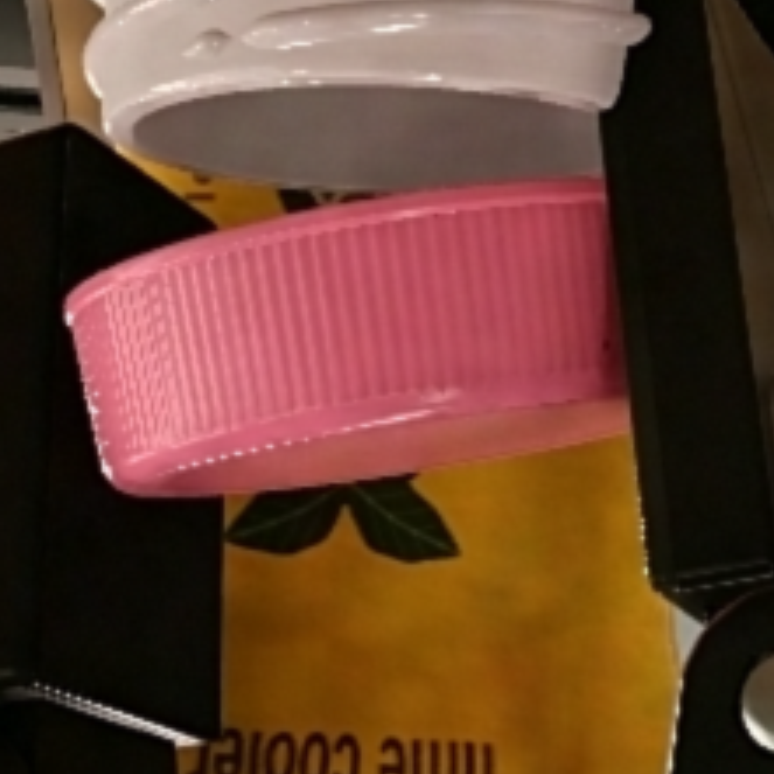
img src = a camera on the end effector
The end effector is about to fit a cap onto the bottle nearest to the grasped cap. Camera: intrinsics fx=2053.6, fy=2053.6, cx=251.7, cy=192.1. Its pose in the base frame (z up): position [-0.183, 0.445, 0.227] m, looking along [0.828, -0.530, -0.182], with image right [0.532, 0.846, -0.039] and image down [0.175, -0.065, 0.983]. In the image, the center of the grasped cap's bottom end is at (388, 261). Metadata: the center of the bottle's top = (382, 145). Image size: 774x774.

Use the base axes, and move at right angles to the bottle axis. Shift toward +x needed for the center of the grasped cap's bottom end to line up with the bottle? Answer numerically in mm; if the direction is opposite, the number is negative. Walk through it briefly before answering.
Move to the right ≈ -0.6 mm, along [0.48, 0.88, 0.00]
Move away from the viewer ≈ -4.7 mm, along [0.88, -0.48, 0.00]
x: -0.6 × 0.48 + -4.7 × 0.88 = -4.4 mm
Final answer: -4.4
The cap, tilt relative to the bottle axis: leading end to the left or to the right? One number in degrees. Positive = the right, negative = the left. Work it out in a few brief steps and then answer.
Leading end at (388, 261)
10 mm back along its center line: (413, 418)
If it were straight, that would be at (384, 420)
The difference has a component of 29.5 px to the right
At about 16.13 px/mm, that's 29.5 / 16.13 = 1.8 mm
Its rear end leans asin(1.8 / 10) = 10° that way, so its leading end points to the left
Final answer: -10
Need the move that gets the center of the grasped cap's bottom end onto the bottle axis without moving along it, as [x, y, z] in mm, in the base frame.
[-4.4, 1.8, 0.0]
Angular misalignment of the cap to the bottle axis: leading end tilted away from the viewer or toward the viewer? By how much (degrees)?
1 degree away
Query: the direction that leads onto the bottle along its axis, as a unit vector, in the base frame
[0.00, 0.00, -1.00]
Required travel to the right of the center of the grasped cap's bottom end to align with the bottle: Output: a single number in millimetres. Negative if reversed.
-0.6
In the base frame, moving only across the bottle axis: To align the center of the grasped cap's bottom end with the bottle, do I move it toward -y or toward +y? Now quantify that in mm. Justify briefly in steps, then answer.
Move to the right ≈ -0.6 mm, along [0.48, 0.88, 0.00]
Move away from the viewer ≈ -4.7 mm, along [0.88, -0.48, 0.00]
y: -0.6 × 0.88 + -4.7 × -0.48 = 1.7 mm
Final answer: 1.7 mm +y
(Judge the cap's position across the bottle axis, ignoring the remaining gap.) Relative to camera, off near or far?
Far
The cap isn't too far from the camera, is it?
Yes, it is.
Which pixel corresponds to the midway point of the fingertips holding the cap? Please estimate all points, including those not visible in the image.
(384, 94)
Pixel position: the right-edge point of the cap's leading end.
(711, 212)
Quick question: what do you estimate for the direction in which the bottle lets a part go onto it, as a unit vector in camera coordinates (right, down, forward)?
[0.04, -0.98, 0.18]
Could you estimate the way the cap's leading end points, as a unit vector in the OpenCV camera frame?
[-0.14, -0.97, 0.22]
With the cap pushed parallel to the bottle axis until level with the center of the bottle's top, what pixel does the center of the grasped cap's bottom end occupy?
(391, 160)
